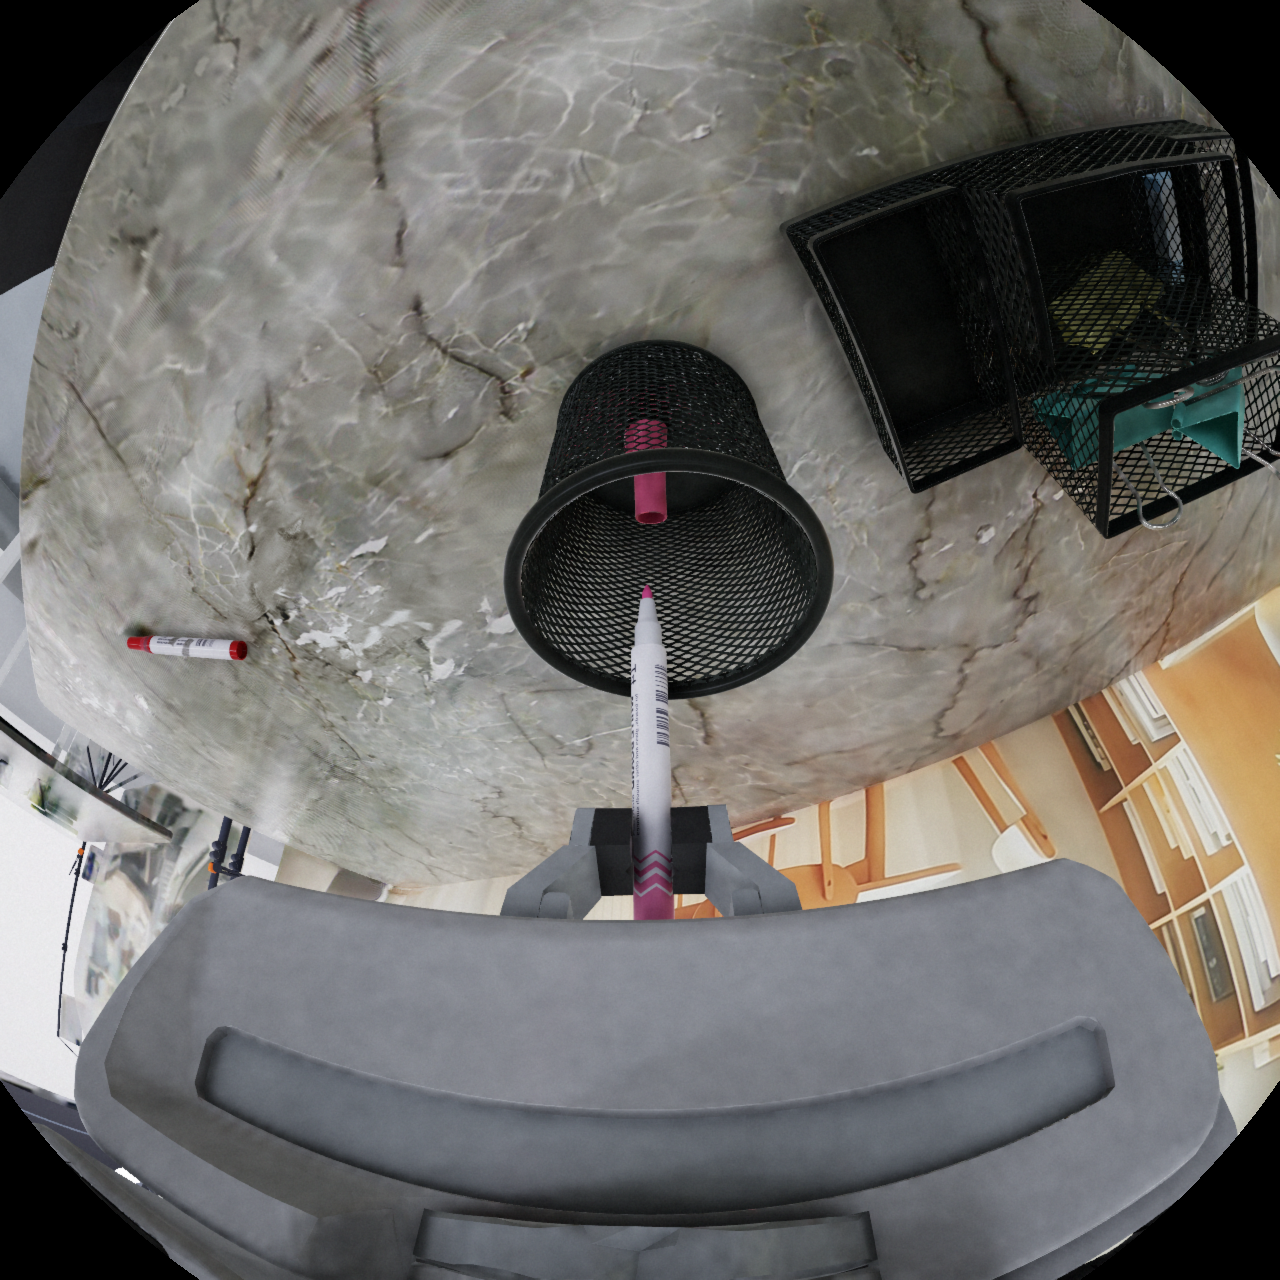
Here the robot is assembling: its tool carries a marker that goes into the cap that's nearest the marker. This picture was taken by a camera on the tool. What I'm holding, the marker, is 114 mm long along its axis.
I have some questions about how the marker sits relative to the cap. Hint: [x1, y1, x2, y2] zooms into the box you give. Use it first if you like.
[470, 430, 730, 690]
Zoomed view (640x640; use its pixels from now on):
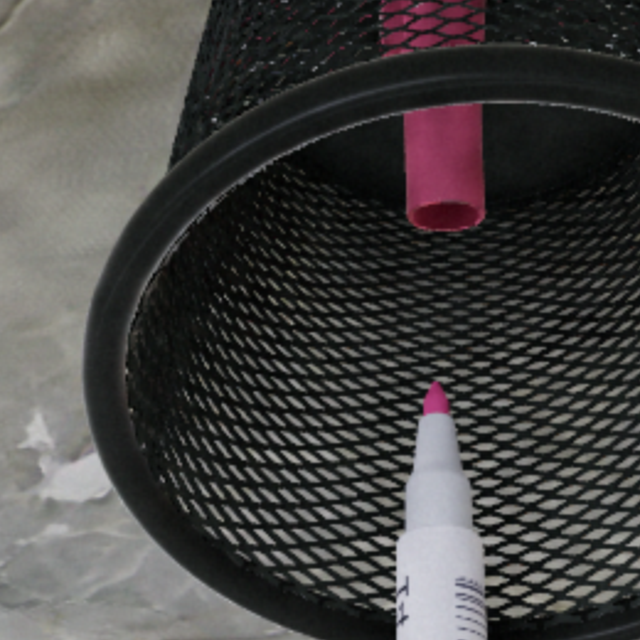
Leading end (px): (435, 382)
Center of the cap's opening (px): (446, 216)
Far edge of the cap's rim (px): (446, 229)
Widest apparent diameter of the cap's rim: 68 px
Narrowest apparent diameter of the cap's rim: 27 px
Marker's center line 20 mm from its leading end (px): (438, 514)
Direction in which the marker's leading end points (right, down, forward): [-0.01, -0.88, 0.47]
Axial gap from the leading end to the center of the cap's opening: 23.3 mm
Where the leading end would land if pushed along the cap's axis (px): (430, 222)
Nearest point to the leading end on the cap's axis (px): (452, 377)

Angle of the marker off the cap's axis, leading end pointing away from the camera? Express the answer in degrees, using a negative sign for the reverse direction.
17

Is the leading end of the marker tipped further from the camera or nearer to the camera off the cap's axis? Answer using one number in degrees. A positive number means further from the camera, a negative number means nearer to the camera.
17

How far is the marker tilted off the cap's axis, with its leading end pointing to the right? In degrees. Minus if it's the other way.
0

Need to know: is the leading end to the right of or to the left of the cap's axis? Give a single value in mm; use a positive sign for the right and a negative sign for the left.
-2.2

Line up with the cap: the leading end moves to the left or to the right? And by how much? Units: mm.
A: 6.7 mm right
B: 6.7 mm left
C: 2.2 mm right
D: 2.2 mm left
C
